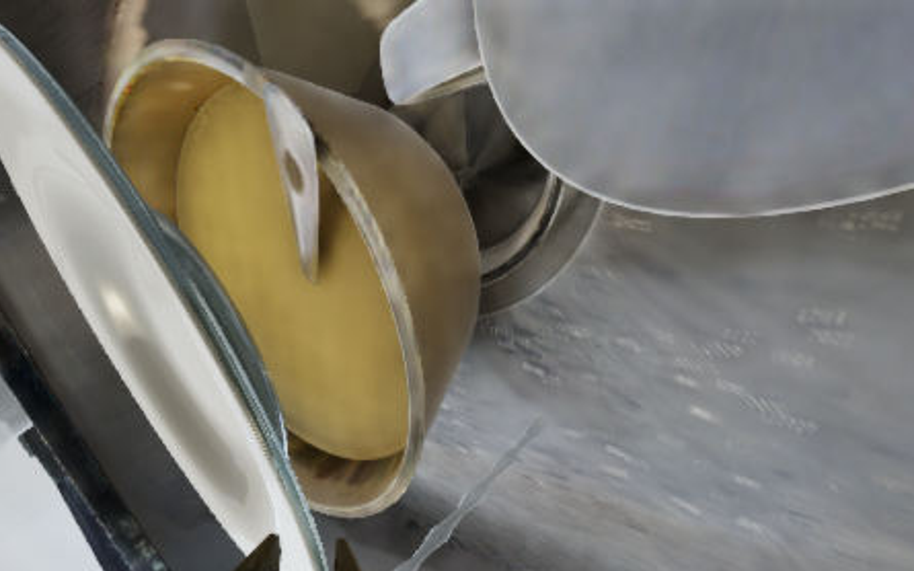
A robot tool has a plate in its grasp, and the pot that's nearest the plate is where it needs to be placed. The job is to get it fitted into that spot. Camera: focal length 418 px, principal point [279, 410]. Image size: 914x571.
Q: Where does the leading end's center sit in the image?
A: [204, 347]
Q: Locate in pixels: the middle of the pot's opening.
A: [229, 334]
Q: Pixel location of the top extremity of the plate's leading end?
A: [130, 216]
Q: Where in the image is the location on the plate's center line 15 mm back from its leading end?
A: [174, 363]
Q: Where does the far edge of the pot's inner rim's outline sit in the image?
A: [172, 364]
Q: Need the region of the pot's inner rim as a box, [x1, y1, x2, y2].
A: [112, 61, 405, 509]
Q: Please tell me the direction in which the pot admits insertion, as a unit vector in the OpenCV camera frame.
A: [0.74, -0.50, 0.44]
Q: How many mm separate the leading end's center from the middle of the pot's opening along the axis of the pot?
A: 14 mm
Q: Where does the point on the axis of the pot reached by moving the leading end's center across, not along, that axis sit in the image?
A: [202, 348]
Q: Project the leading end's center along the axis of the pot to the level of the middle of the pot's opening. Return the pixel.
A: [231, 333]
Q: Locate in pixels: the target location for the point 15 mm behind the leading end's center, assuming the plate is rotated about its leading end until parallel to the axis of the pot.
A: [175, 362]
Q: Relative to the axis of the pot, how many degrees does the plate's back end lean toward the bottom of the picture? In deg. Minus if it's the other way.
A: 1.0
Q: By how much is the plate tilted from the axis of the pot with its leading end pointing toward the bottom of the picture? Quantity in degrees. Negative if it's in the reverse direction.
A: -1.0
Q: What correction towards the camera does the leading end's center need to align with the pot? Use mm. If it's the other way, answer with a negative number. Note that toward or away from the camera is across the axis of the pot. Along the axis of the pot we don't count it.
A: -3
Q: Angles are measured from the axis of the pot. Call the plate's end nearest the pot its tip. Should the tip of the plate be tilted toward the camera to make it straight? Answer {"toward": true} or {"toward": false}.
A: {"toward": false}
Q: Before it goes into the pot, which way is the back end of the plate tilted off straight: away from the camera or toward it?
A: The back end is tilted 7.2° away from the camera.
